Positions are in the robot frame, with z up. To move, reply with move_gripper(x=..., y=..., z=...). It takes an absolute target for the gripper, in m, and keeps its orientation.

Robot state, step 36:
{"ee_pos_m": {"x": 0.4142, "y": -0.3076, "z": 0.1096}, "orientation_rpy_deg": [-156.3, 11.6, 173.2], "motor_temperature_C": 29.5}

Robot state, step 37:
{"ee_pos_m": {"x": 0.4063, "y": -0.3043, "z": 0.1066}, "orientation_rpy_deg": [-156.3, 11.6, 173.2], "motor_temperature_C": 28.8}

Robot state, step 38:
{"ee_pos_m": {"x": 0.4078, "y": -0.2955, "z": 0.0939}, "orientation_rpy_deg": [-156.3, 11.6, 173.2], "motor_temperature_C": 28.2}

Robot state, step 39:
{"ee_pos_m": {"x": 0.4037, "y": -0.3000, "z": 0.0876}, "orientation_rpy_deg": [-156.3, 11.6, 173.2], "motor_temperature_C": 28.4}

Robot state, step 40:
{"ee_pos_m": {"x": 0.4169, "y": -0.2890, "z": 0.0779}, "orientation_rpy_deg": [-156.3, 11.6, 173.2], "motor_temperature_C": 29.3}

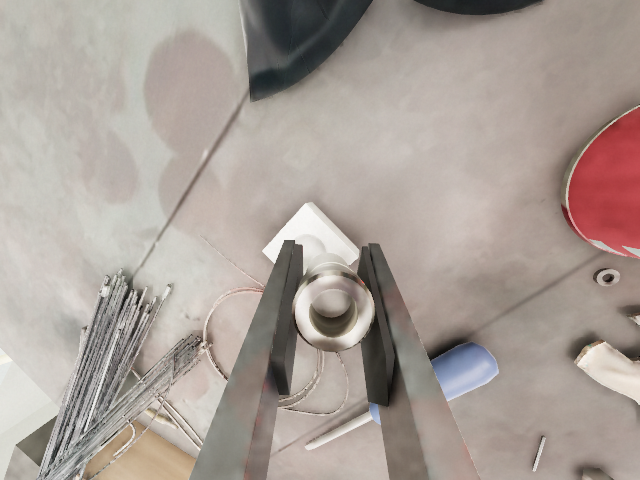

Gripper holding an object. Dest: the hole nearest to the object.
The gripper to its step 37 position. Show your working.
Now at {"x": 0.4169, "y": -0.2890, "z": 0.0779}
Move by {"x": -0.0106, "y": -0.0153, "z": 0.0287}
x: 0.4169 - 0.0106 = 0.4063
y: -0.2890 - 0.0153 = -0.3043
z: 0.0779 + 0.0287 = 0.1066
=> move_gripper(x=0.4063, y=-0.3043, z=0.1066)

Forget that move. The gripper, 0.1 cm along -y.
move_gripper(x=0.4169, y=-0.2900, z=0.0779)

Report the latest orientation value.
[-156.3, 11.6, 173.2]
